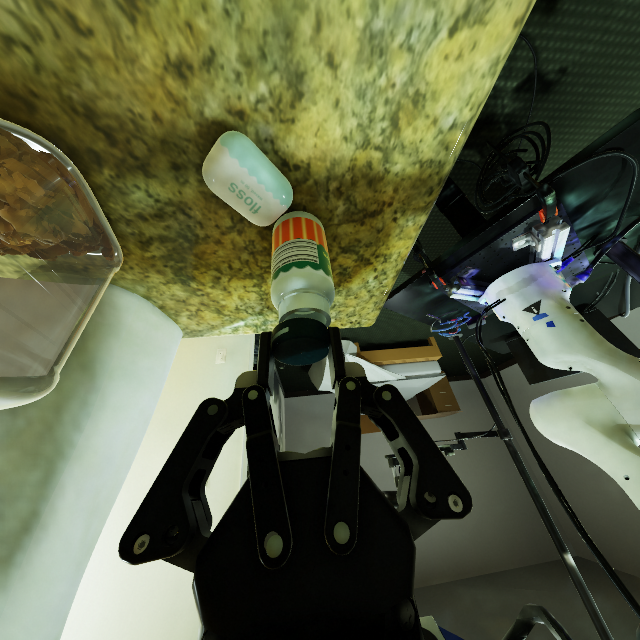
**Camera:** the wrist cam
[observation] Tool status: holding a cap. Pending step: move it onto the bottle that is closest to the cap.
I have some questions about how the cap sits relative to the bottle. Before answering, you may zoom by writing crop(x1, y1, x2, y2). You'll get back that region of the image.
crop(230, 260, 350, 380)
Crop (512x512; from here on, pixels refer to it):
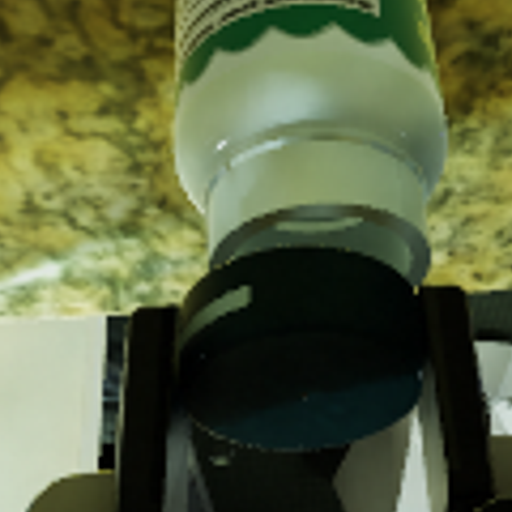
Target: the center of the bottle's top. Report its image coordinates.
(321, 269)
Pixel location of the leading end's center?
(300, 320)
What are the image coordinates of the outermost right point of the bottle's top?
(432, 260)
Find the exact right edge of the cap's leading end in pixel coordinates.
(420, 312)
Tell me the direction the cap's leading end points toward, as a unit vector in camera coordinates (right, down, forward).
[-0.09, -0.78, 0.62]
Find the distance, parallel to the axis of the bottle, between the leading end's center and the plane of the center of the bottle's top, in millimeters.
8.4 mm
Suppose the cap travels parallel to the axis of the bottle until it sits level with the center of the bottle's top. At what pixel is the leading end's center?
(298, 278)
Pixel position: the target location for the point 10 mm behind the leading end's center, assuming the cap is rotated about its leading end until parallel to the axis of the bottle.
(304, 374)
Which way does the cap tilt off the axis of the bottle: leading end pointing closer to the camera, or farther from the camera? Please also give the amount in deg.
farther, 6°
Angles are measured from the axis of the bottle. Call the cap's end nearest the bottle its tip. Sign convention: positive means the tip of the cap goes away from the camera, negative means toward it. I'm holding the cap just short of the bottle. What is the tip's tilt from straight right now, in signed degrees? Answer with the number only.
6
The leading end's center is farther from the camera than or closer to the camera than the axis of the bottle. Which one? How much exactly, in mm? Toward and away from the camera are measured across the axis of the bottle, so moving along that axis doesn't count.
farther, 2.2 mm
